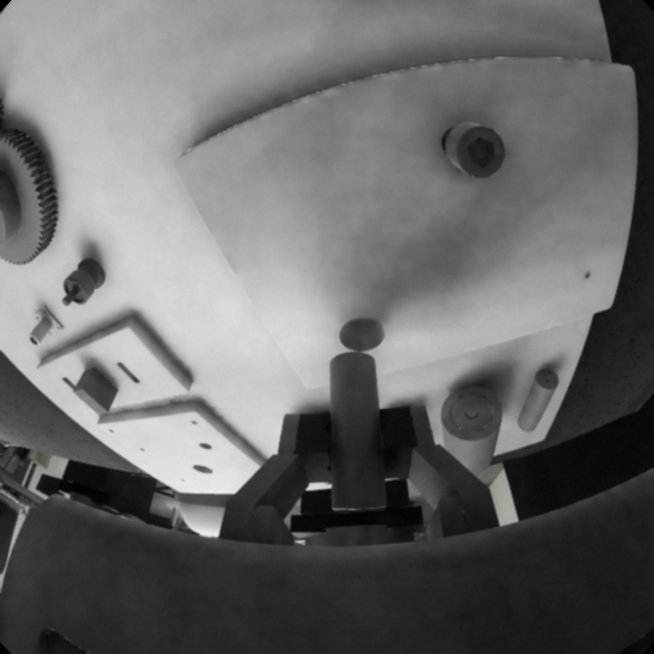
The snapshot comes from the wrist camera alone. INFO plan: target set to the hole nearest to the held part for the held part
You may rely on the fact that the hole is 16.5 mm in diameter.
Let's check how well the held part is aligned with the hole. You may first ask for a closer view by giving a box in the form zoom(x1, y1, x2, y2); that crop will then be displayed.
zoom(210, 290, 480, 560)
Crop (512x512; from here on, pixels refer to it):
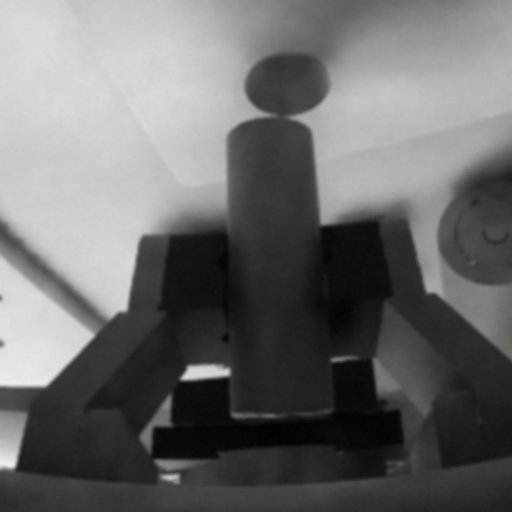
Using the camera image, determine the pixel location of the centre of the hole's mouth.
(288, 85)
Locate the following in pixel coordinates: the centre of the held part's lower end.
(269, 136)
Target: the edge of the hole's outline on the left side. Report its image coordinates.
(244, 89)
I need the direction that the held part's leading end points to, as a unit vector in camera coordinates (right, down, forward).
[-0.01, -0.83, 0.56]
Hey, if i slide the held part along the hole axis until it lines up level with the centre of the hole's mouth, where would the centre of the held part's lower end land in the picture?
(266, 95)
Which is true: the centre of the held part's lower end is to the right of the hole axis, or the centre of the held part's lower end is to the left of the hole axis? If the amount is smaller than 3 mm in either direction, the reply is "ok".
Left
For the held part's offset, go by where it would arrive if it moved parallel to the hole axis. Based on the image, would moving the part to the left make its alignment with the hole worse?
Yes
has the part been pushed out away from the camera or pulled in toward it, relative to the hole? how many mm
pushed out away from the camera, 2 mm
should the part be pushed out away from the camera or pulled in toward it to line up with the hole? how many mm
pulled in toward the camera, 2 mm
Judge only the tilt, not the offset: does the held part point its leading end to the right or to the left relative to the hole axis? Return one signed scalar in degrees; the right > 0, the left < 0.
+0.9
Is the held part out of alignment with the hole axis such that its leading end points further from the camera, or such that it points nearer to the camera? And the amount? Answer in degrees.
Nearer, 14.1°
